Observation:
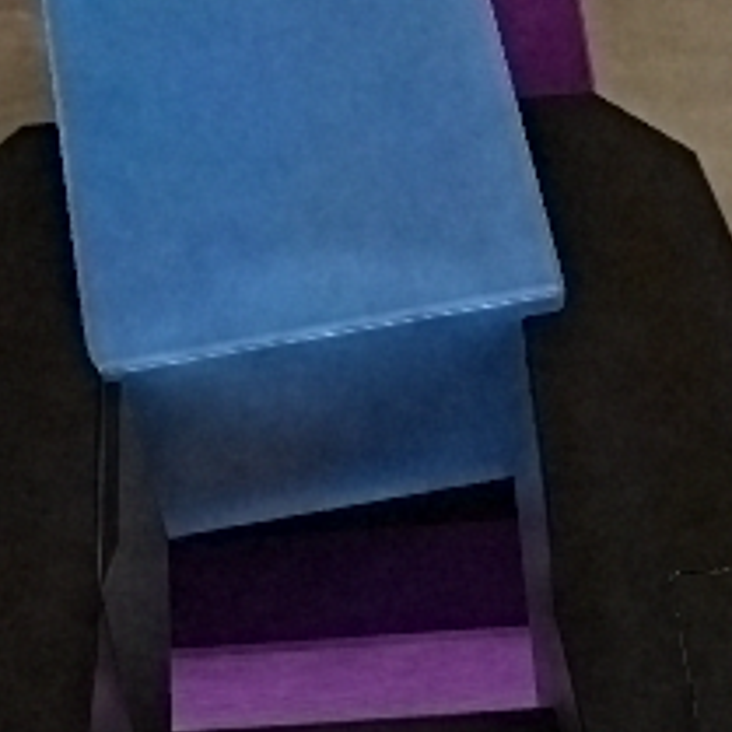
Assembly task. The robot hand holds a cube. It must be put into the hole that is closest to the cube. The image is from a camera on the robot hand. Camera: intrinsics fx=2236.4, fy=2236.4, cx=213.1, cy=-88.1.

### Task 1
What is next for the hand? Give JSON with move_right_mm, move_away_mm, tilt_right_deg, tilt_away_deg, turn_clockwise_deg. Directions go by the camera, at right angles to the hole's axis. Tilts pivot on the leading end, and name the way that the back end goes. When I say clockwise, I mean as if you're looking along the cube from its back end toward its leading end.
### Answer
{"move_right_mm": 2.8, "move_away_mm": 3.6, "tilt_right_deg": 1, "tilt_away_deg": 4, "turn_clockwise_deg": 6}
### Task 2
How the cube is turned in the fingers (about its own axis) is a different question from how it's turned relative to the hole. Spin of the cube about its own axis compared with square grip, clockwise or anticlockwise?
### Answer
anticlockwise
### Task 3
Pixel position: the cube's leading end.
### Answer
(310,303)
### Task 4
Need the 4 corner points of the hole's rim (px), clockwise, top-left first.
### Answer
(159,170), (513,144), (567,515), (170,542)
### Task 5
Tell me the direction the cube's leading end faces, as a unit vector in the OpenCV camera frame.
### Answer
[0.09, 0.56, 0.82]
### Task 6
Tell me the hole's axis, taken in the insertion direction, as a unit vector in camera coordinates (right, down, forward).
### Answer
[0.07, 0.62, 0.78]
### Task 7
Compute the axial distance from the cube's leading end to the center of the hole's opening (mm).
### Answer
11.6 mm
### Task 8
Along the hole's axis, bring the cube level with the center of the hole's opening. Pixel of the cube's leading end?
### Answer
(316,379)
